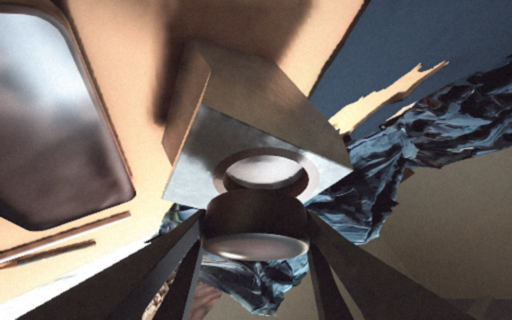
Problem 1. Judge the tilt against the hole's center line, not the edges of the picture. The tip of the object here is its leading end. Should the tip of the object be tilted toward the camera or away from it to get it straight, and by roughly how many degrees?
Away from the camera, 3°
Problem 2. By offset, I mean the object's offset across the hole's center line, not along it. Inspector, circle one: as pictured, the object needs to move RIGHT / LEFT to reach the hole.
Right
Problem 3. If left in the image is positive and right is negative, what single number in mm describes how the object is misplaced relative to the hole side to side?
+6 mm
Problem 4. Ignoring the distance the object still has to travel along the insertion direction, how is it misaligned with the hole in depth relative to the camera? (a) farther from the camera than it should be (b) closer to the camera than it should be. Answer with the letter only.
b
